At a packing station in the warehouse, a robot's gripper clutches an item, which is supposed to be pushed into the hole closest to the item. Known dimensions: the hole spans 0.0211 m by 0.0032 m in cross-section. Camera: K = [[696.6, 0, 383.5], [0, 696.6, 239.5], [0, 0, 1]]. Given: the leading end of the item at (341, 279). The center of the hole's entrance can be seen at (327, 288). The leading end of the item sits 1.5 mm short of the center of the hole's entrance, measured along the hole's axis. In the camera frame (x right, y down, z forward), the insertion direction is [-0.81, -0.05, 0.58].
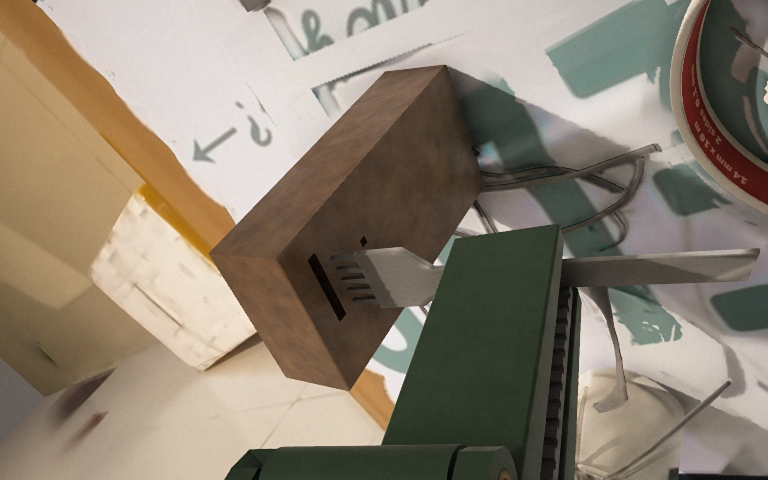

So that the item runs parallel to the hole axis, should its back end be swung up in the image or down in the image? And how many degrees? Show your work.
Leading end at (341, 279)
50 mm back along its center line: (531, 273)
If it were straight, that would be at (523, 298)
The difference has a component of 26.5 px up in the image
At about 4.64 px/mm, that's 26.5 / 4.64 = 5.7 mm
Its back end leans asin(5.7 / 50) = 7° that way, so its leading end points down in the image
=> Down, 7°

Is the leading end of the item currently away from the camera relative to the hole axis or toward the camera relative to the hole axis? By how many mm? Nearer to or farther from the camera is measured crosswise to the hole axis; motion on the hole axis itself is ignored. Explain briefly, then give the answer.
Leading end at (341, 279), hole at (327, 288)
Gap along the axis ≈ 1.5 mm
Pushed straight in, it lands at (336, 279)
Its miss has a component of 8.0 px away from the camera
Scale that way ≈ 2.51 px/mm
Offset = 8.0 / 2.51 = 3.2 mm
=> Away, 3.2 mm

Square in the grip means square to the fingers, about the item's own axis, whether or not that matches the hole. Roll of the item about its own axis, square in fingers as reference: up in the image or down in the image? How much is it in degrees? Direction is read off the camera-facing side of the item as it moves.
Down, 3°

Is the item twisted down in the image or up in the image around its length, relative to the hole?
Down

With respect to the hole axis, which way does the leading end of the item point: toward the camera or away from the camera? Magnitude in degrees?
Toward, 4°

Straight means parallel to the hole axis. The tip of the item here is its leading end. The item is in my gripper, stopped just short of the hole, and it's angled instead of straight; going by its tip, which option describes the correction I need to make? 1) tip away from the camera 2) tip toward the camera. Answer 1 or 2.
1

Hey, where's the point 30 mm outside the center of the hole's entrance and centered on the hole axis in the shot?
(428, 299)

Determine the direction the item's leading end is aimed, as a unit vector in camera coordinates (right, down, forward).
[-0.86, 0.06, 0.51]

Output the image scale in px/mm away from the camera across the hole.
2.6
